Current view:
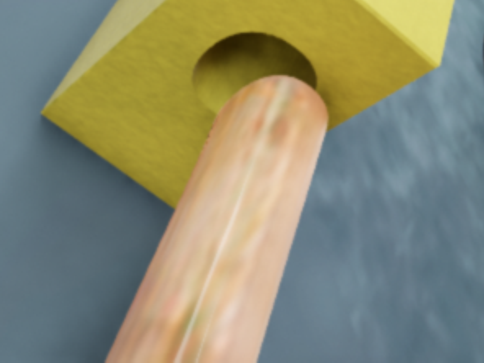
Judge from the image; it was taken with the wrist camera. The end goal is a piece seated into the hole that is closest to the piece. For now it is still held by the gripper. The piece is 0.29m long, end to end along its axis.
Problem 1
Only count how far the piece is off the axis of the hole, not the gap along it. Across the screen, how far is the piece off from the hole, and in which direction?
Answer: 7.1 mm to the right
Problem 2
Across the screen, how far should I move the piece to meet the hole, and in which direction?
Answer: 7.1 mm to the left
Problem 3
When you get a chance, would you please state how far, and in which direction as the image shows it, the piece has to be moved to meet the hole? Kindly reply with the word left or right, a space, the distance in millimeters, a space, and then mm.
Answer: left 7.1 mm
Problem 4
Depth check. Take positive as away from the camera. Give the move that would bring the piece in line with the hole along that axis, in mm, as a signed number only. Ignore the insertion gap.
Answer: -4.6
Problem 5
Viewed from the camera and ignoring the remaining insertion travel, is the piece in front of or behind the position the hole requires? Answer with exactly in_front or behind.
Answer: behind
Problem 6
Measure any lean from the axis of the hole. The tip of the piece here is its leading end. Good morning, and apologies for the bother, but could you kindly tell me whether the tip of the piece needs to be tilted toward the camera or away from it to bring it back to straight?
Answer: Toward
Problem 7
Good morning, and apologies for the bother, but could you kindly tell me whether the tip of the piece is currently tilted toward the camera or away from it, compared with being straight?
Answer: Away
